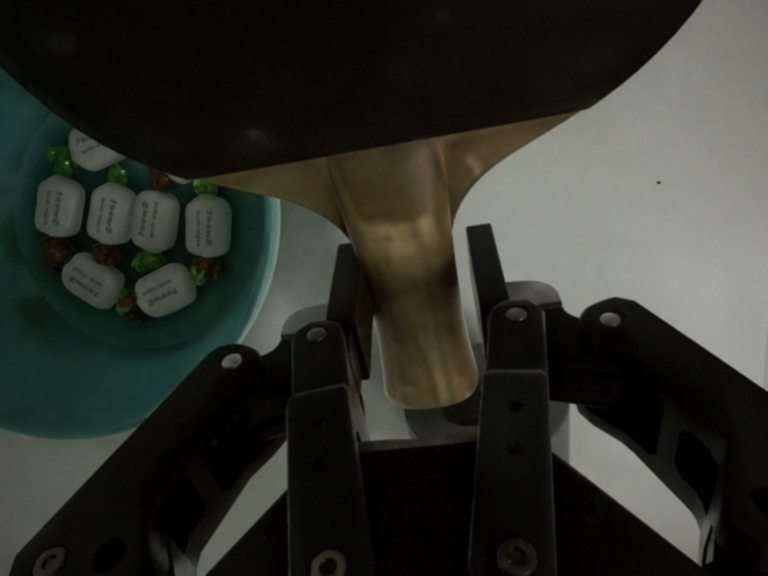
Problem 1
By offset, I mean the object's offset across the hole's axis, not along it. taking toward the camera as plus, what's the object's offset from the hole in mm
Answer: +1.7 mm
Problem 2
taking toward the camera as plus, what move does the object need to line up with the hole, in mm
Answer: -1.7 mm
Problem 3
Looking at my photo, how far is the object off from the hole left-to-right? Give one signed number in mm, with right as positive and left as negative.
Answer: -18.3 mm
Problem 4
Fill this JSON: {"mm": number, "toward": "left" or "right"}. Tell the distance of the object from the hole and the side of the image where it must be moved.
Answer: {"mm": 18.3, "toward": "right"}
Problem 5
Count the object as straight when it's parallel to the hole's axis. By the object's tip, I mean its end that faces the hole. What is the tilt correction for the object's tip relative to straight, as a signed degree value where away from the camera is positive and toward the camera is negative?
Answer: -13°
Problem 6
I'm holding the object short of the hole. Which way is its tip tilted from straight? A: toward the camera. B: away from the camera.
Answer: B
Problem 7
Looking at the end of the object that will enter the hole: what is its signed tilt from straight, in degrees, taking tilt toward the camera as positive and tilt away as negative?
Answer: -13°
